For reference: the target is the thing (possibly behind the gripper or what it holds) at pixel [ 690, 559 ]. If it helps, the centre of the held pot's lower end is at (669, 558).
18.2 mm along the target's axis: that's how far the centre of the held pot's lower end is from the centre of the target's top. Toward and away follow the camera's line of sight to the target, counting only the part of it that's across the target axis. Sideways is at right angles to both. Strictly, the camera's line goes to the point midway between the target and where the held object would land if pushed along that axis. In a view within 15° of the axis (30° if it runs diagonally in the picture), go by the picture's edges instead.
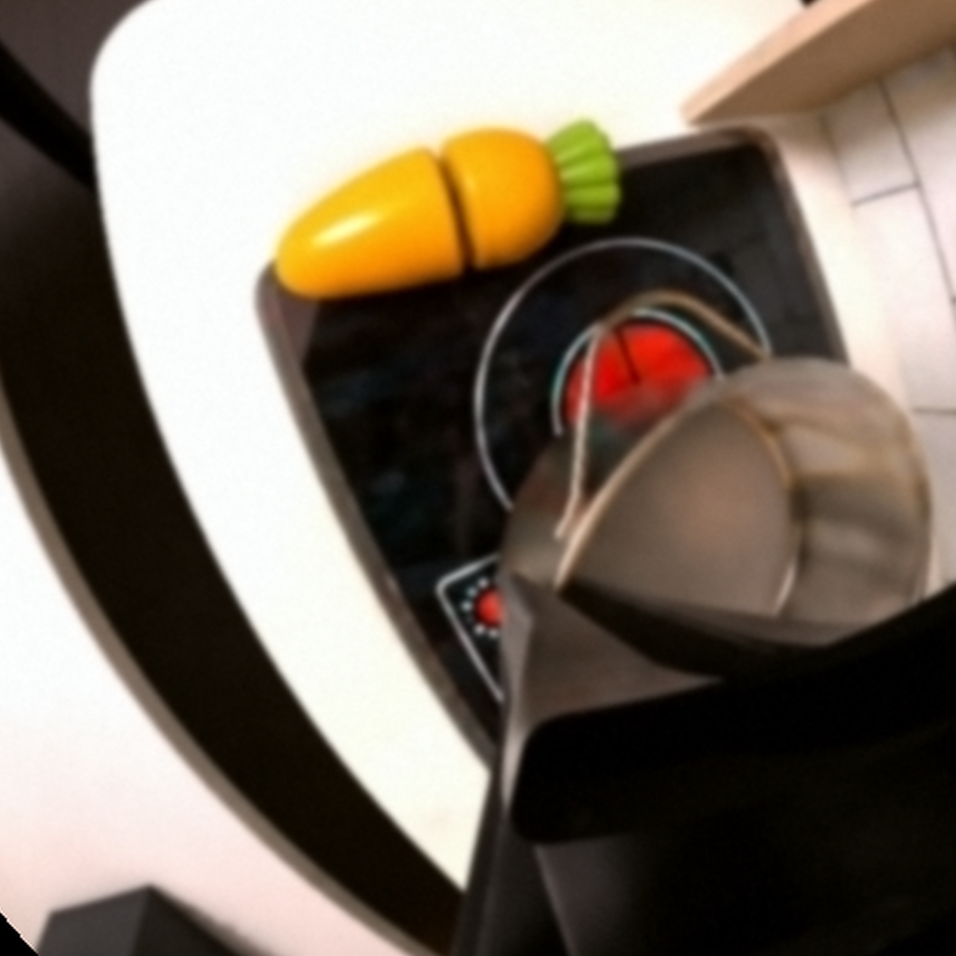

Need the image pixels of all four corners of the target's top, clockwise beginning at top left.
(268, 285), (761, 140), (905, 672), (611, 892)

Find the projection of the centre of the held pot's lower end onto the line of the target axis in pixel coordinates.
(718, 574)

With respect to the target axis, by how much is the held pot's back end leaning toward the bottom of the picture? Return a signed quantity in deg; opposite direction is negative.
0.4

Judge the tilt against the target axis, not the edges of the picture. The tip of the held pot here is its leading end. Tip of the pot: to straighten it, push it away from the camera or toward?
Away

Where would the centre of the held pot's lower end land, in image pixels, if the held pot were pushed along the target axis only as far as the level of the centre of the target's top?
(642, 543)

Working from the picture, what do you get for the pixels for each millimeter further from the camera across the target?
2.4

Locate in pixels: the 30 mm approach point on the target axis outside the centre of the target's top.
(739, 584)

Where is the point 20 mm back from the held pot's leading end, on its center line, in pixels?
(708, 579)

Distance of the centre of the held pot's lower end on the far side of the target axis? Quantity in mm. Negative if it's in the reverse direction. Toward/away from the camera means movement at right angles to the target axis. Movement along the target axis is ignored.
-20

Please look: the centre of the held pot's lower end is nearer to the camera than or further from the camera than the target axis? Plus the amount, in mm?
20 mm nearer
